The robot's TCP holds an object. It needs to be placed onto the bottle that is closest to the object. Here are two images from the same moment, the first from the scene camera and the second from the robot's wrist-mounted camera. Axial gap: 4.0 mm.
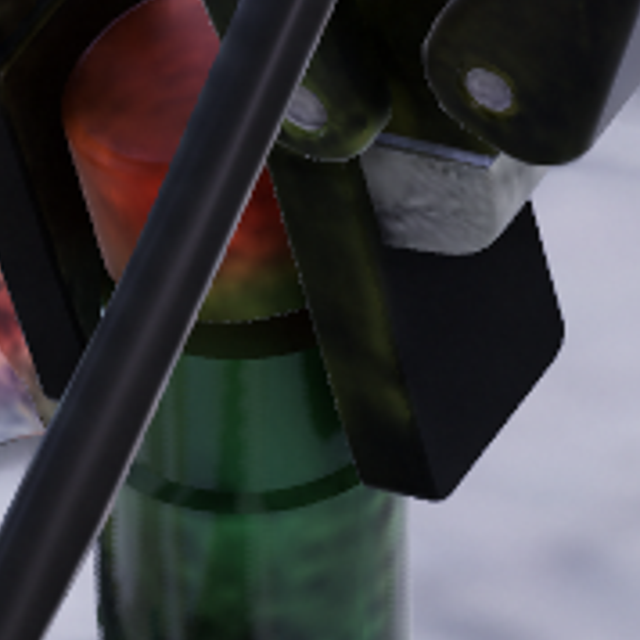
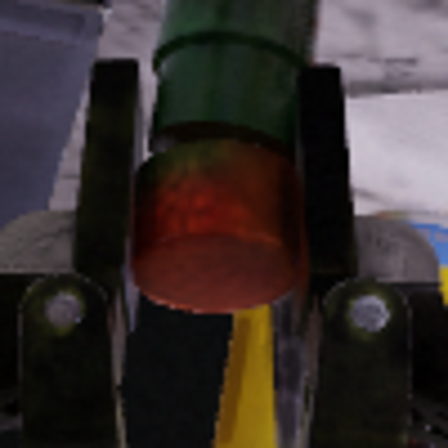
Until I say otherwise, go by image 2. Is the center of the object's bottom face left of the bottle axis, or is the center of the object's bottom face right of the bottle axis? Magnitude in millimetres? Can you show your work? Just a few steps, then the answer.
Leading end at [216, 187], bottle at [221, 155]
Gap along the axis ≈ 4.0 mm
Pushed straight on, it lands at [219, 162]
Its miss has a component of 1.4 px left
Scale that way ≈ 6.64 px/mm
Offset = 1.4 / 6.64 = 0.2 mm
Answer: left, 0.2 mm

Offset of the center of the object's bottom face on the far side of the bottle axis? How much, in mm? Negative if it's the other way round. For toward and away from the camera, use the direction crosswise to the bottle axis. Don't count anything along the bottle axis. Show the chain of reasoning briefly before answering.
Image 2: leading end at [216, 187], bottle at [221, 155]
Image 1: leading end at [262, 217], bottle at [242, 274]
Let g be the gap along the axis, d the offset away from image 2's camera, and s the offset to the right in image 2
s ≈ -0.2 mm
In image 2 it looks 4.8 mm out along the axis: 0.91 g + 0.41 d = 4.8
In image 1 it looks 1.7 mm across the axis (right is positive): 0.59 d - 0.81 s = 1.7
Solving: g = 4.1 mm, d = 2.6 mm
Answer: 2.6

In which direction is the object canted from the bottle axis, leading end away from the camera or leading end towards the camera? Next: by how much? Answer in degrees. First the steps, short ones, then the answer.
Leading end at [216, 187]
10 mm back along its center line: [216, 245]
If it were straight, that would be at [207, 249]
The difference has a component of 3.7 px towards the camera
At about 2.24 px/mm, that's 3.7 / 2.24 = 1.7 mm
Its rear end leans asin(1.7 / 10) = 10° that way, so its leading end points away from the camera
Answer: away, 10°

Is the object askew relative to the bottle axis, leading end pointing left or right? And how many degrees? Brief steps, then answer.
Leading end at [216, 187]
10 mm back along its center line: [216, 245]
If it were straight, that would be at [207, 249]
The difference has a component of 8.4 px right
At about 6.83 px/mm, that's 8.4 / 6.83 = 1.2 mm
Its rear end leans asin(1.2 / 10) = 7° that way, so its leading end points left
Answer: left, 7°

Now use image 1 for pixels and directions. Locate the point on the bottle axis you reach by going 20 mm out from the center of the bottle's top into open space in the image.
[235, 62]

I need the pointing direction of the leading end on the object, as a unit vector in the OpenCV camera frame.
[0.21, 0.73, 0.65]

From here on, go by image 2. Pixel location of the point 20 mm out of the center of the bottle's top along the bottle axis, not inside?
[203, 282]

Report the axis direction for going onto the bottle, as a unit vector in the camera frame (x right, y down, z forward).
[0.16, -0.93, 0.34]

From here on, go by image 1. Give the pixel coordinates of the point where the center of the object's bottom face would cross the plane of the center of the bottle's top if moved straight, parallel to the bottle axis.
[264, 259]

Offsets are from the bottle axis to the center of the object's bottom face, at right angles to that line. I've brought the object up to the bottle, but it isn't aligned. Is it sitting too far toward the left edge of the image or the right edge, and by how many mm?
The right edge, 1.7 mm

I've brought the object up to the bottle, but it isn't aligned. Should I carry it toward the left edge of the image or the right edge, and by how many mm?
The left edge, 1.7 mm
